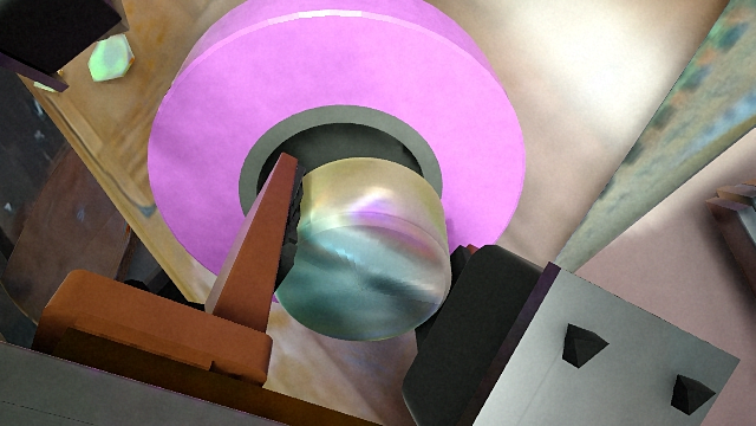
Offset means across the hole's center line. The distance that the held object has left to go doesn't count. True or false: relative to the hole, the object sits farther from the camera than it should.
True
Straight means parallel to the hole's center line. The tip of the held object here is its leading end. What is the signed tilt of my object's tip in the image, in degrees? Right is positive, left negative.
4°
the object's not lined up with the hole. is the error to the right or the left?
to the right
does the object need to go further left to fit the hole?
yes
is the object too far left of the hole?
no
